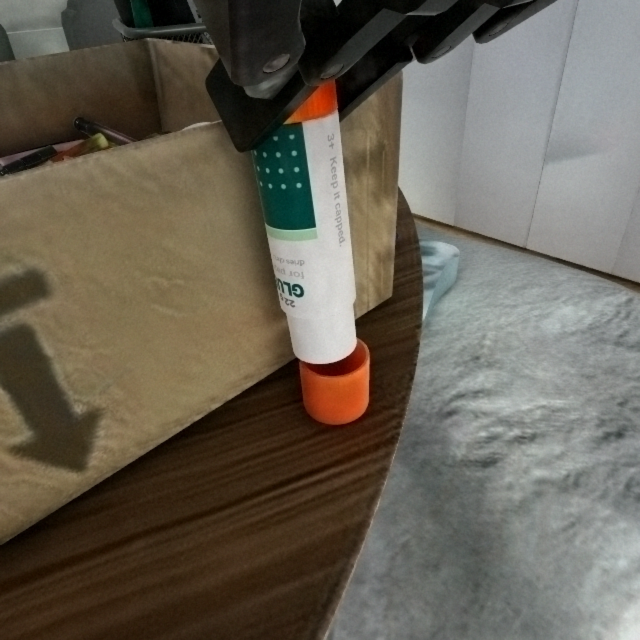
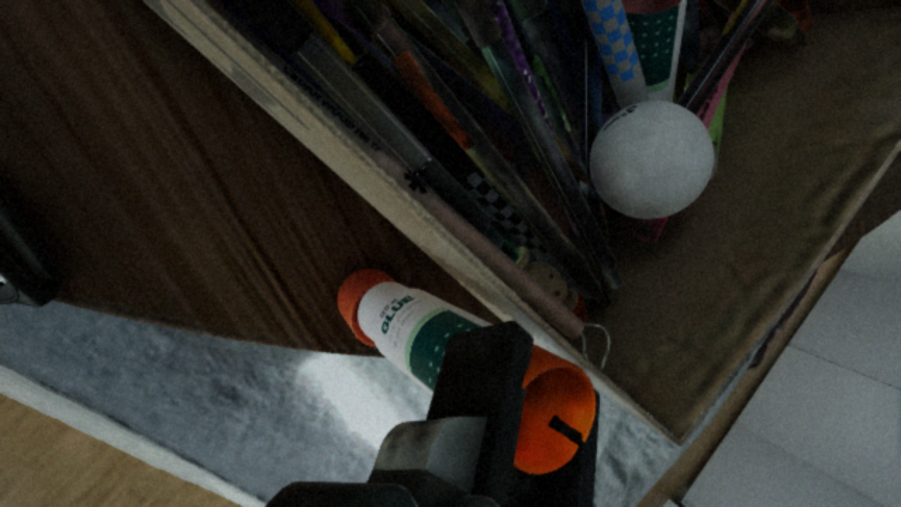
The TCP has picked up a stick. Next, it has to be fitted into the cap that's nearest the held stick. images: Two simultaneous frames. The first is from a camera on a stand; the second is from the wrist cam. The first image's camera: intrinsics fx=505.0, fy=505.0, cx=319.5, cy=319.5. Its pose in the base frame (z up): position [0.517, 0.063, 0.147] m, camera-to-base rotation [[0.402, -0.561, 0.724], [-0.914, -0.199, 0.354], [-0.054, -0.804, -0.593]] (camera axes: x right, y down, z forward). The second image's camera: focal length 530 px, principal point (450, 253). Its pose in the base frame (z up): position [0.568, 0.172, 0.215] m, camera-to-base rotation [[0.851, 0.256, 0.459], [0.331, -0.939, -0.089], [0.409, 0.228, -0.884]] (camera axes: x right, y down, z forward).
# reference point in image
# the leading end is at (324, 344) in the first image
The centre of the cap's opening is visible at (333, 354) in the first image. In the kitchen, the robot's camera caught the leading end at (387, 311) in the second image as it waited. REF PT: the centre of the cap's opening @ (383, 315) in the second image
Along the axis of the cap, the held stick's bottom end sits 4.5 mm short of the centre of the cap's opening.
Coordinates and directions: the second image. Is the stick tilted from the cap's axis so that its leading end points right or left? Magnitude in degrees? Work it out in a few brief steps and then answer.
Leading end at (387, 311)
50 mm back along its center line: (449, 352)
If it were straight, that would be at (437, 366)
The difference has a component of 12.3 px right
At about 3.11 px/mm, that's 12.3 / 3.11 = 4.0 mm
Its tail end leans asin(4.0 / 50) = 5° that way, so its leading end points left
Answer: left, 5 degrees

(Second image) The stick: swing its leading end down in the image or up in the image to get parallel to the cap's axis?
up

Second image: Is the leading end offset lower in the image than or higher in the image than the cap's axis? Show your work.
Leading end at (387, 311), cap at (383, 315)
Gap along the axis ≈ 4.5 mm
Pushed straight in, it lands at (383, 308)
Its miss has a component of 7.6 px up in the image
Scale that way ≈ 2.41 px/mm
Offset = 7.6 / 2.41 = 3.2 mm
Answer: higher
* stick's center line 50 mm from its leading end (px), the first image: (306, 214)
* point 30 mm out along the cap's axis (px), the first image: (330, 285)
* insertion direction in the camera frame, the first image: [0.05, 0.80, 0.59]
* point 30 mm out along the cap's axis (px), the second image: (409, 344)
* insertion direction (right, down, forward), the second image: [-0.41, -0.23, 0.88]
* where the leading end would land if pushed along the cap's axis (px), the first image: (325, 354)

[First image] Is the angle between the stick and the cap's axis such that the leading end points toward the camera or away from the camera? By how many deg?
toward, 5 degrees
